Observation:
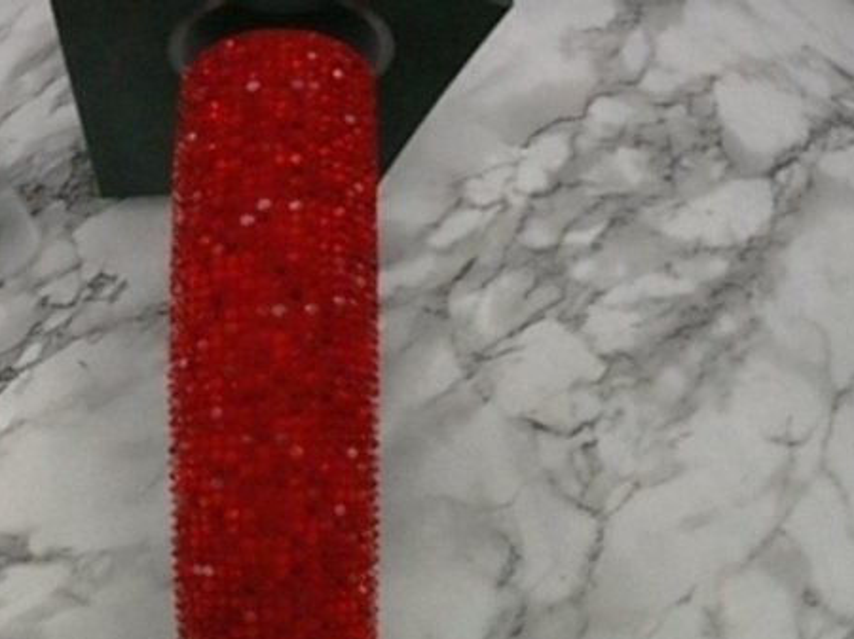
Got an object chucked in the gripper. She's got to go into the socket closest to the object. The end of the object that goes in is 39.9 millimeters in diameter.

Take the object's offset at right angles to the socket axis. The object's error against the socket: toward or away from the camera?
Toward
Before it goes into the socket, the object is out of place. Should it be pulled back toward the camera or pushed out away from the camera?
Pushed out
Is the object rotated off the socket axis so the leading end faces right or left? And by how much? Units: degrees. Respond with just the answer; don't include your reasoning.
0°
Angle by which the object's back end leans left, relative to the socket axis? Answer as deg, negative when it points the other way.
0
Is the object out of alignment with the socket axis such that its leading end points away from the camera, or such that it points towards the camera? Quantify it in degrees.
1° towards
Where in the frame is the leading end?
(278, 75)
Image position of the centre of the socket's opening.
(280, 51)
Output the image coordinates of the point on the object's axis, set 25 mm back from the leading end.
(275, 168)
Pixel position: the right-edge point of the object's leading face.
(370, 78)
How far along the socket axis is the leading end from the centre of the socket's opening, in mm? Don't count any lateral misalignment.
9.0 mm
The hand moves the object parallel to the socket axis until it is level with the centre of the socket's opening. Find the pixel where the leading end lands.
(279, 46)
